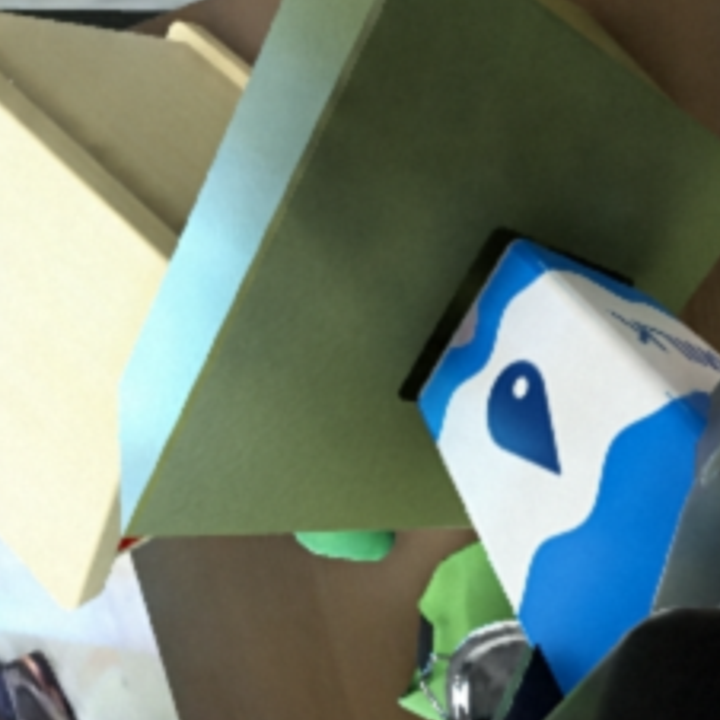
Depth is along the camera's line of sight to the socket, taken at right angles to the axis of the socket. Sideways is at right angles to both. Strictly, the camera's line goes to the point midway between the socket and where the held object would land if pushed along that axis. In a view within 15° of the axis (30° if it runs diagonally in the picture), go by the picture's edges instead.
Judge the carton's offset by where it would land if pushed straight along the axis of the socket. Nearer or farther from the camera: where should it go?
nearer
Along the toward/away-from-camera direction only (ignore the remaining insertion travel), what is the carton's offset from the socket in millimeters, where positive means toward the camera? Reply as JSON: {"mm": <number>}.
{"mm": -1.5}
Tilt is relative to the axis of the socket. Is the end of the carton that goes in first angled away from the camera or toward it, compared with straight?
away
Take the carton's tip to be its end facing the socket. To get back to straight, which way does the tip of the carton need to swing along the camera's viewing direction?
Toward the camera
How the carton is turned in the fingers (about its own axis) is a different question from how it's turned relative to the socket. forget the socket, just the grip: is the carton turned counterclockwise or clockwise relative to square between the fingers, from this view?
counterclockwise
